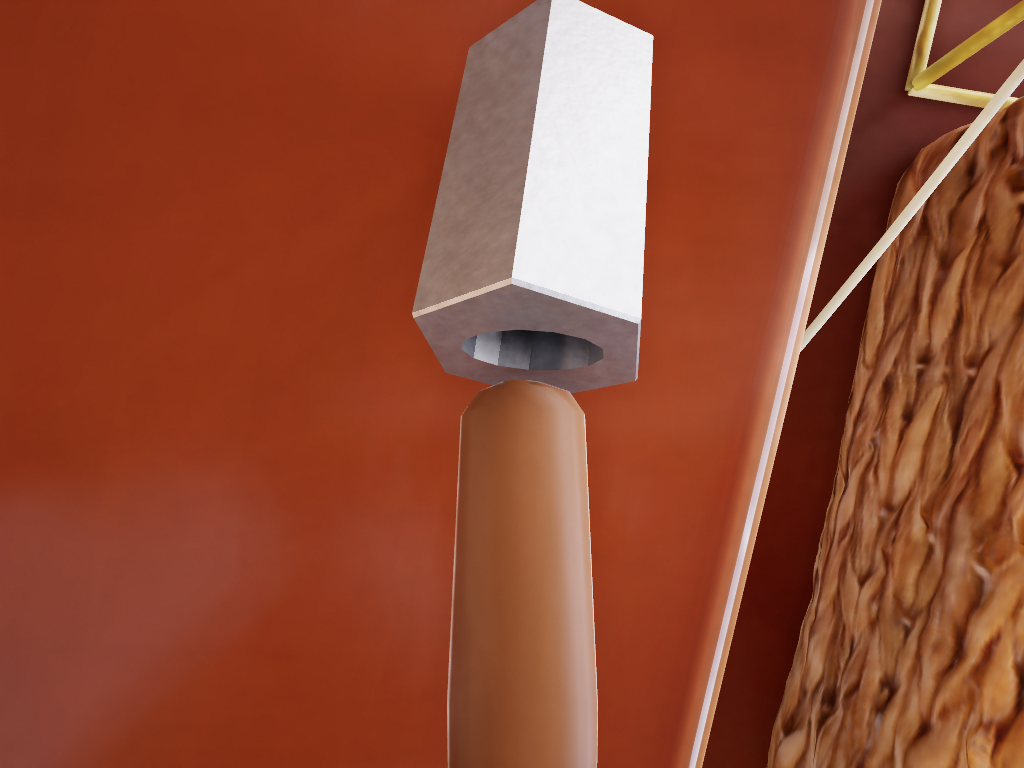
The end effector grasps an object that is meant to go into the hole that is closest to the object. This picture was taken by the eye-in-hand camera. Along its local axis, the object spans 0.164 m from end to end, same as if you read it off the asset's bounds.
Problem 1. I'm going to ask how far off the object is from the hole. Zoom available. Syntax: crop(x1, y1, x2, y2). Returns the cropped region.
crop(260, 148, 880, 768)
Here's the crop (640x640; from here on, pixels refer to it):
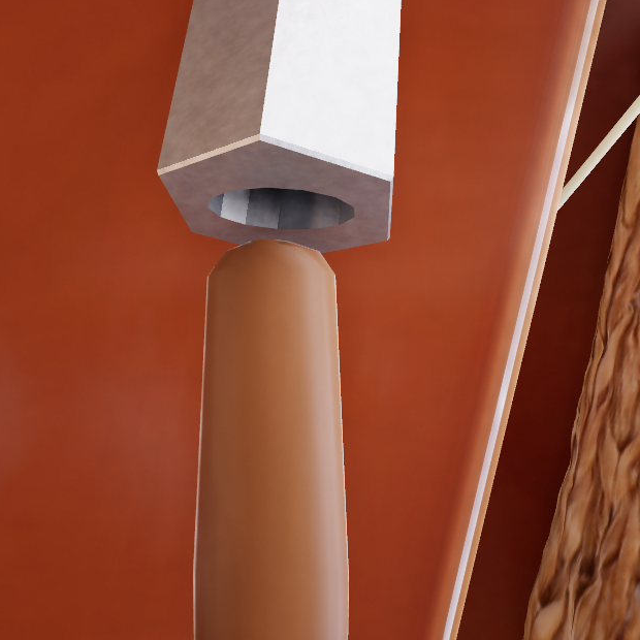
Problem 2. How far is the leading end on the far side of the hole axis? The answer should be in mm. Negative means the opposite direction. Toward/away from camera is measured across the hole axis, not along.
3.5
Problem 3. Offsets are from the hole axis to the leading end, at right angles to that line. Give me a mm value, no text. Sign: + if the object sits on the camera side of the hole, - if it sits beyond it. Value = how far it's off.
-3.5
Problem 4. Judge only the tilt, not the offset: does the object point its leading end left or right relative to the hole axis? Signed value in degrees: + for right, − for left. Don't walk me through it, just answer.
-7
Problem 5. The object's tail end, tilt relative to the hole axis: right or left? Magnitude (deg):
Right, 7°
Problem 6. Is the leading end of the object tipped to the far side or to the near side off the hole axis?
Near side
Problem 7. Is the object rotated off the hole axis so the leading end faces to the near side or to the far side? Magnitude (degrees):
Near side, 12°
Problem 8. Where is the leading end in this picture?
(270, 247)
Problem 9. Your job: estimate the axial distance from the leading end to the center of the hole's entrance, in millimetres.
3.8 mm
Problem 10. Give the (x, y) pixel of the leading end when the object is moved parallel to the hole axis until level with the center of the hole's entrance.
(273, 221)
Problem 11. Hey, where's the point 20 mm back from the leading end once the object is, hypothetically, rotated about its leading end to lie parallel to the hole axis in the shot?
(250, 402)
